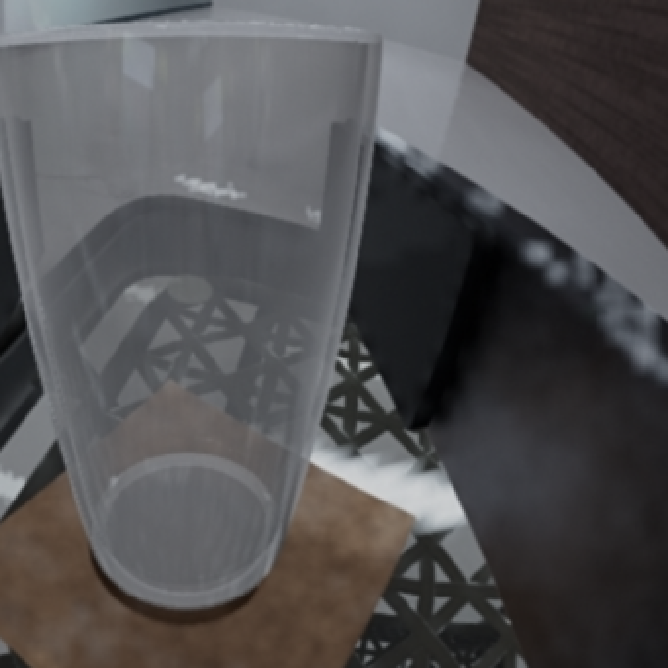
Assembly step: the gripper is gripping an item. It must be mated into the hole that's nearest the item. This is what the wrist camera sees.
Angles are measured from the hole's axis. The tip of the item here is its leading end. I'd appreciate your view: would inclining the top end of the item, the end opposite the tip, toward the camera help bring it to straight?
Yes

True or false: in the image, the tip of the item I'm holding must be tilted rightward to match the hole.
False

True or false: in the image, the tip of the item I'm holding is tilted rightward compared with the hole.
True

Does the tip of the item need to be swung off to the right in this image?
No.
